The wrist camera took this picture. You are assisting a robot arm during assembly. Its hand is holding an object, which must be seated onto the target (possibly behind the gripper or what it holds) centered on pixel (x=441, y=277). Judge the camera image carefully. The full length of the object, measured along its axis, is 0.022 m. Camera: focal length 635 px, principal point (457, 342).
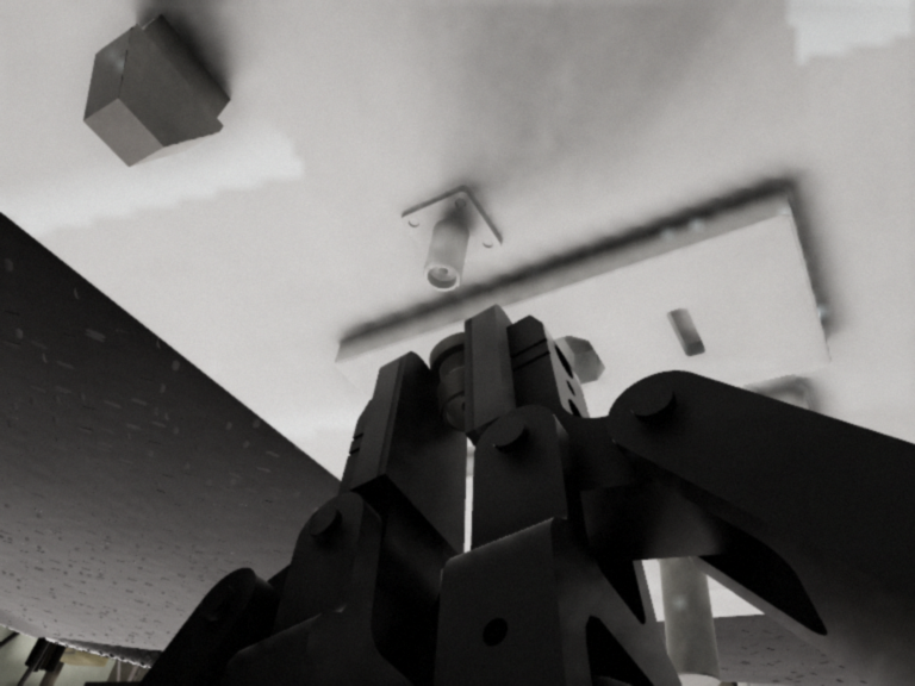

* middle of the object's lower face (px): (464, 355)
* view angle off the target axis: 42.9°
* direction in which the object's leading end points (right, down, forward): [-0.14, -0.71, 0.69]

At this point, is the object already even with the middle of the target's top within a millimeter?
no
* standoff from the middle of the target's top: 13 mm

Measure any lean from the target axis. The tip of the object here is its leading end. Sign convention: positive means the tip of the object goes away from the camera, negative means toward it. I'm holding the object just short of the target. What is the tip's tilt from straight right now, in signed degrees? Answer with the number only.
4.6

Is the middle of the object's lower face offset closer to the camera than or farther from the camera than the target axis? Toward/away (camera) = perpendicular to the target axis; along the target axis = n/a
farther

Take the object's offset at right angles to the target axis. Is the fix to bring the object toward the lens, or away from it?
Toward the lens, 8 mm.

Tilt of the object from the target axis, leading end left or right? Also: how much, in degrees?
14.7° left
